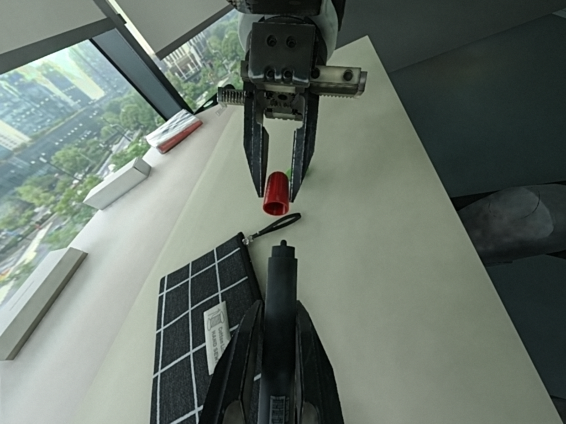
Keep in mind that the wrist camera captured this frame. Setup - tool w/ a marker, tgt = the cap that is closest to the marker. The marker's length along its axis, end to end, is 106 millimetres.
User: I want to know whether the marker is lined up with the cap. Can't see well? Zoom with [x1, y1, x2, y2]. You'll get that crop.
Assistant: [200, 180, 380, 360]
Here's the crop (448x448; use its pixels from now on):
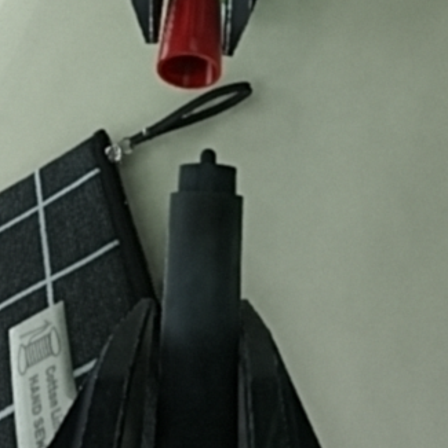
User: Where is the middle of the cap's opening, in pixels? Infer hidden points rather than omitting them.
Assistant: (188, 71)
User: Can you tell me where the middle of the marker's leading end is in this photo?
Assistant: (208, 148)
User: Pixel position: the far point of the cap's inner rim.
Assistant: (188, 87)
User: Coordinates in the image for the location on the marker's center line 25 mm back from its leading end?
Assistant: (204, 247)
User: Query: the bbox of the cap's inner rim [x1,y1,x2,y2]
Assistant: [160, 54, 216, 87]
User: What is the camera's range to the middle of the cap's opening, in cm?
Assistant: 13.6 cm
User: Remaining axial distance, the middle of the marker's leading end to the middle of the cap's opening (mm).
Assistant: 24.3 mm
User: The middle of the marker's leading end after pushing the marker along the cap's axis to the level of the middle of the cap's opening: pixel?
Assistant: (212, 73)
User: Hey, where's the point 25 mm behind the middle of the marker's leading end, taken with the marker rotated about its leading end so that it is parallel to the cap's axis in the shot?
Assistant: (203, 244)
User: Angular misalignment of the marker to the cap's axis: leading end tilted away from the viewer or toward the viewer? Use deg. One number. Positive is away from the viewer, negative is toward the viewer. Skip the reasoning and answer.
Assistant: -15.2
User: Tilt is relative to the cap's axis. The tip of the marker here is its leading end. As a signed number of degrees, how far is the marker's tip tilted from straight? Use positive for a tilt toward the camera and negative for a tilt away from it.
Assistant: +15.2°
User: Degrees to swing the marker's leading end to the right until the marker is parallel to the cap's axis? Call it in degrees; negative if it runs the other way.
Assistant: 0.9
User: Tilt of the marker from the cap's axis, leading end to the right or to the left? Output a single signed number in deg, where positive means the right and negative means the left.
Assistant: -0.9
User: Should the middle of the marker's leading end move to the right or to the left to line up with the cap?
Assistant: left
